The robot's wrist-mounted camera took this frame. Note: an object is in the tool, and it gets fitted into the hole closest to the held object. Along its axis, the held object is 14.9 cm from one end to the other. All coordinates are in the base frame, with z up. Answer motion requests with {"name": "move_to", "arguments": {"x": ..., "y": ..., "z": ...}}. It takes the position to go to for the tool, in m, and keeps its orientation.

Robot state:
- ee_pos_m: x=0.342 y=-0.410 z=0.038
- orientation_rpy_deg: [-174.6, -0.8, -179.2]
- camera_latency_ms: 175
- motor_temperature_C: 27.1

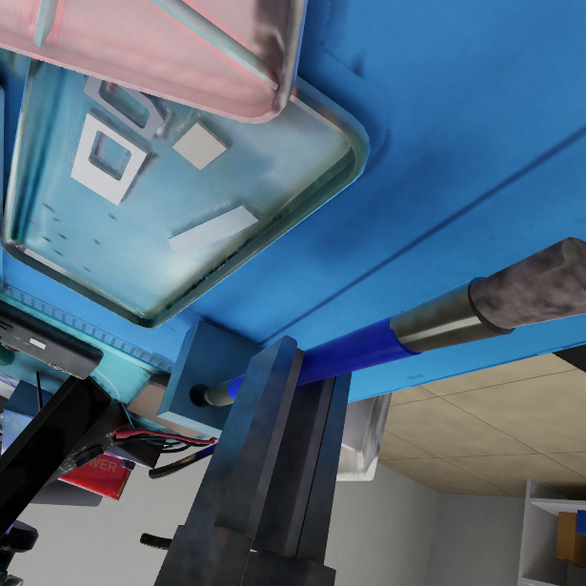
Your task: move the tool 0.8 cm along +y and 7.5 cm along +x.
{"name": "move_to", "arguments": {"x": 0.417, "y": -0.402, "z": 0.038}}
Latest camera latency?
175 ms
